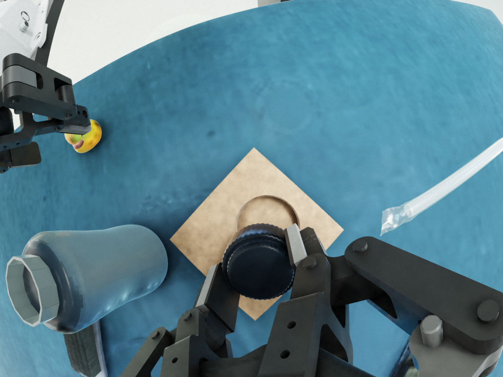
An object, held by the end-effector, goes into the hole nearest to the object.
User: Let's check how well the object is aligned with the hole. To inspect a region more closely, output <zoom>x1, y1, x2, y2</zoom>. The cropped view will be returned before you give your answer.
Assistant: <zoom>180, 170, 370, 360</zoom>
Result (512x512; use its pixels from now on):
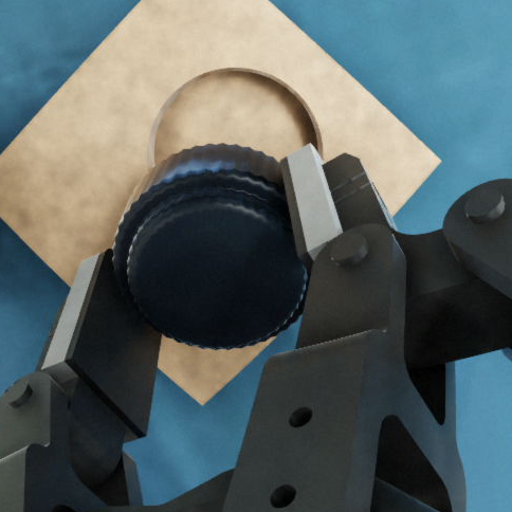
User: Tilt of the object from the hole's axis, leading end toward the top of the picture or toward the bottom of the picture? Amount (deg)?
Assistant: 18 deg up
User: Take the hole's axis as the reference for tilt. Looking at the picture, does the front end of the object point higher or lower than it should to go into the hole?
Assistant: higher
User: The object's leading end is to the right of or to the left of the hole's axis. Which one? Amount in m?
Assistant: 0.0026 m left
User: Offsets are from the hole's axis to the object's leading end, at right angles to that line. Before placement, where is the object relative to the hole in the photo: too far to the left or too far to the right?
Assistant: It's too far to the left.
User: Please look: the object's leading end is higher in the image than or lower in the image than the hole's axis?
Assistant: Lower
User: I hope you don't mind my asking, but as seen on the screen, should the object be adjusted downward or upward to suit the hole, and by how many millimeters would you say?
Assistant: Upward, 15.4 mm
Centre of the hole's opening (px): (234,155)
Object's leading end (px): (220,232)
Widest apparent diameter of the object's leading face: 193 px
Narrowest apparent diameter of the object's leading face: 169 px
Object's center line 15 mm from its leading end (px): (216,268)
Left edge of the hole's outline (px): (146,155)
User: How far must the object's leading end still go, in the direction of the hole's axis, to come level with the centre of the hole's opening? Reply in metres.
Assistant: Unclear from nearly end-on: about 0.0040 to 0.0210 m. A side view would settle it.
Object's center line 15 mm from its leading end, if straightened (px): (217,246)
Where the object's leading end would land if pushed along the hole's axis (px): (224,219)
